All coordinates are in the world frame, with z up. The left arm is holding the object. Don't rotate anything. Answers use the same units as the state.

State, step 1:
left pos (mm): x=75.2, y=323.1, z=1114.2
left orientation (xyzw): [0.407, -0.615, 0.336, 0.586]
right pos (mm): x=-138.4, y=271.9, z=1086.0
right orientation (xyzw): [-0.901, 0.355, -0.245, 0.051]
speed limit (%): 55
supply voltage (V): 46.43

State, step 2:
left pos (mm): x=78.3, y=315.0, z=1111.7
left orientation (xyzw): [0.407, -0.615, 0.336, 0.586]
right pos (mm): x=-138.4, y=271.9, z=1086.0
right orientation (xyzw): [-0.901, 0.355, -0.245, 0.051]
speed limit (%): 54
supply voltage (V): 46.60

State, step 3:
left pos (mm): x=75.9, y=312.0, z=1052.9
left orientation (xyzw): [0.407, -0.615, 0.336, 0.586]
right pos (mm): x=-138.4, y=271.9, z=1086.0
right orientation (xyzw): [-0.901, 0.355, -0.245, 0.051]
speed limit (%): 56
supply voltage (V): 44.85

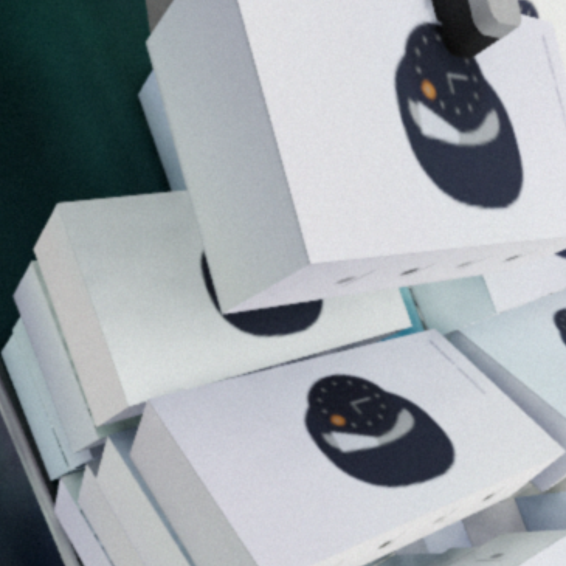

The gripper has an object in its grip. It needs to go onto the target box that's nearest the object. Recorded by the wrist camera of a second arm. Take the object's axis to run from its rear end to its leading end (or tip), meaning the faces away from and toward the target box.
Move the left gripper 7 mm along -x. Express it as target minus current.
x=-7.0, y=0.0, z=0.0
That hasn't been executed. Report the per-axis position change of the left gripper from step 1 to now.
x=0.7, y=-11.1, z=-61.3
